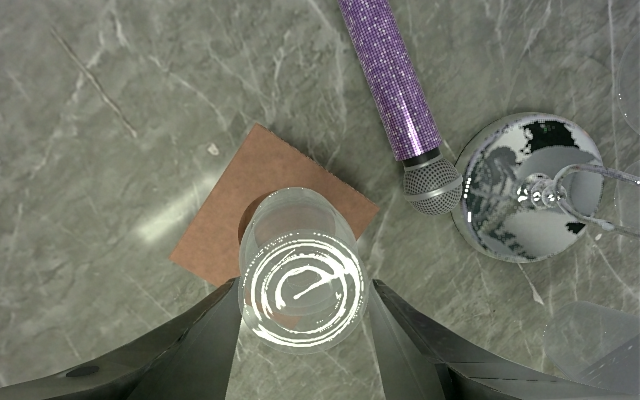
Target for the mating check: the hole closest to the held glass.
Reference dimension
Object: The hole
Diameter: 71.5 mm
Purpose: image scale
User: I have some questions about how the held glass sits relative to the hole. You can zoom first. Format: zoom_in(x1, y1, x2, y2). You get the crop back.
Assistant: zoom_in(140, 80, 380, 320)
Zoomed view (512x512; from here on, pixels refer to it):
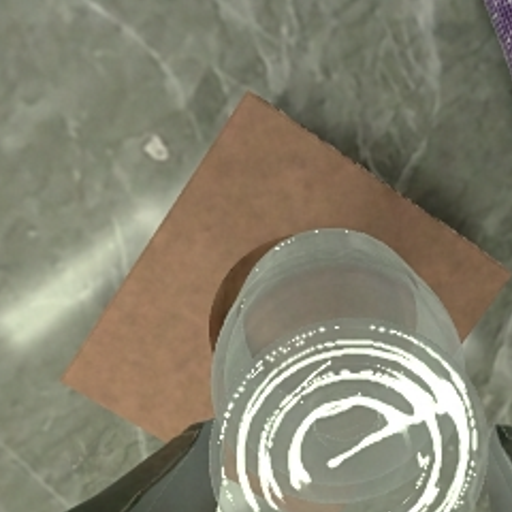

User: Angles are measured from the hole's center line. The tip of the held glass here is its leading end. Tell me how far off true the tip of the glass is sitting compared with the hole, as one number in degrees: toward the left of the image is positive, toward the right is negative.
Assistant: 2.0°

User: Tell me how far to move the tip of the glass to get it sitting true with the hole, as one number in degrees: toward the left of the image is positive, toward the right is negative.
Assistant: -2.0°

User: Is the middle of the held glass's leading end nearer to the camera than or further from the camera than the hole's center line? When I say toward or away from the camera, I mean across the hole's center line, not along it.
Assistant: Nearer

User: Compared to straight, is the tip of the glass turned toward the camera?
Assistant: No

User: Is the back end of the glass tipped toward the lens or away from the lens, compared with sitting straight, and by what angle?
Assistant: Toward the lens, 2.2°
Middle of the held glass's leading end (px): x=331, y=320
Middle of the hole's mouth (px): x=308, y=330
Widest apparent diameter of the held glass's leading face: 187 px
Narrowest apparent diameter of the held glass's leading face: 180 px
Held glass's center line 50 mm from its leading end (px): x=338, y=361
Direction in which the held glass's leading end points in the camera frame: [-0.11, -0.14, 0.98]
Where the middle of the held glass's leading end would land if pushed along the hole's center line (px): x=331, y=319
